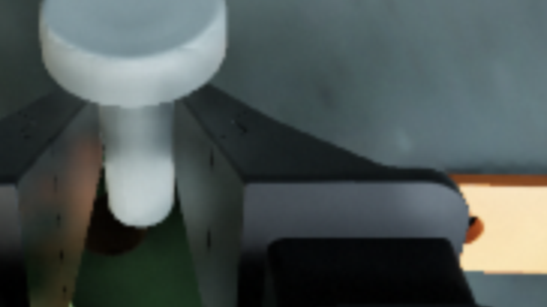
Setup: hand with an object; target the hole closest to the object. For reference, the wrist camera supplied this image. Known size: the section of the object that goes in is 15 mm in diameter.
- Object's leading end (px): [140, 202]
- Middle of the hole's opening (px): [111, 224]
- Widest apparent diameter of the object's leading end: 64 px
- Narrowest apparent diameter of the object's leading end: 49 px
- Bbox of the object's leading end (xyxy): [109, 178, 172, 227]
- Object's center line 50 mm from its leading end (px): [132, 21]
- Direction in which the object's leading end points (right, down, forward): [0.06, 0.69, 0.72]
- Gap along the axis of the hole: 5.2 mm
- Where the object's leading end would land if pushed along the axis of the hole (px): [141, 216]
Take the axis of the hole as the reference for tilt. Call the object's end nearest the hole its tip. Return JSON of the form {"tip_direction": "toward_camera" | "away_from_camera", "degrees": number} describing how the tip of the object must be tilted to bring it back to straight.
{"tip_direction": "away_from_camera", "degrees": 3}
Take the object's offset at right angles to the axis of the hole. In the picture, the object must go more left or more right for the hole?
More left
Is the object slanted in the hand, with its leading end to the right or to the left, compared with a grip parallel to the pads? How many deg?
Right, 1°
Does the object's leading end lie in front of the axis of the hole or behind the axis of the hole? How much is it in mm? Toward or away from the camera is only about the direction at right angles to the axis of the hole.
Behind, 1.6 mm
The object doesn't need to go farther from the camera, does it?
No, it doesn't.
